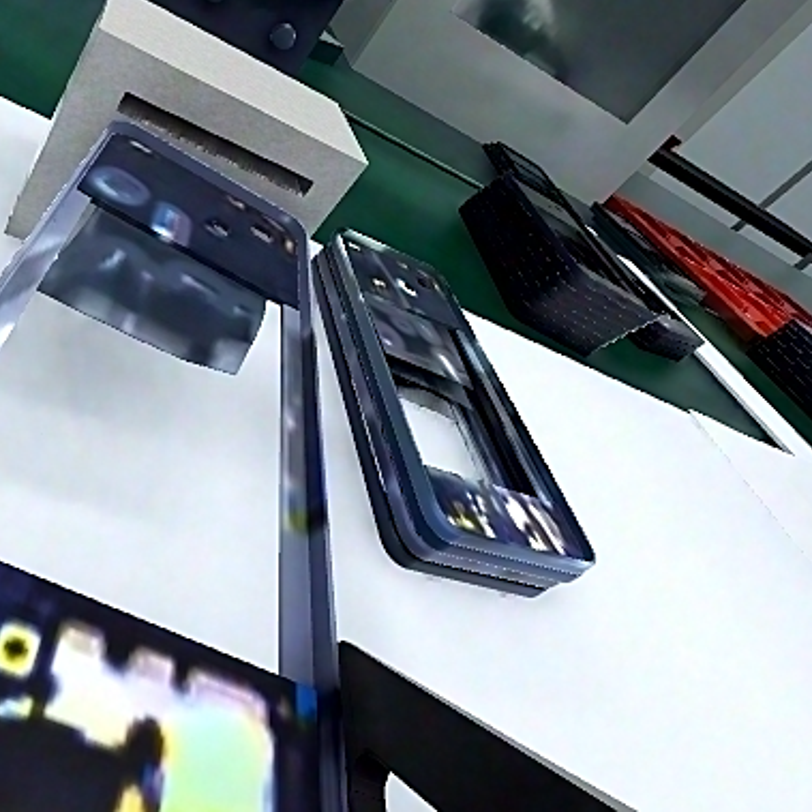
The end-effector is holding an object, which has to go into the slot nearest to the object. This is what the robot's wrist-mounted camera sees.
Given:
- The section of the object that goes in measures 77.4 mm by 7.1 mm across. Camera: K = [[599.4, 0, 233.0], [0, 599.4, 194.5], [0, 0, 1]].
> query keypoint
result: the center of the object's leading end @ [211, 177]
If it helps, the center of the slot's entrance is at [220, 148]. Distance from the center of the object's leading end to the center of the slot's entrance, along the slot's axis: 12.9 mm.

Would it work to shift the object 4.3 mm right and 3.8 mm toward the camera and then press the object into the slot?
Not yet. Tilt the object's rear end 8° right and 6° away from the camera, pivoting on its leading end. Then make that move, and guide it straight in.
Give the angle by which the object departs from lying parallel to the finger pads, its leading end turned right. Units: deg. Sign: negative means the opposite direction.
-1
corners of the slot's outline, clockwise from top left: [125, 91], [315, 181], [303, 197], [115, 110]
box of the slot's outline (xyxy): [115, 91, 315, 197]
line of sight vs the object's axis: 27°
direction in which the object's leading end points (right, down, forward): [0.07, -0.46, 0.88]
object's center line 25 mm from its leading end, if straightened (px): [214, 218]
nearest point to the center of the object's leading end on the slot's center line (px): [222, 166]
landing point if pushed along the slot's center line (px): [209, 158]
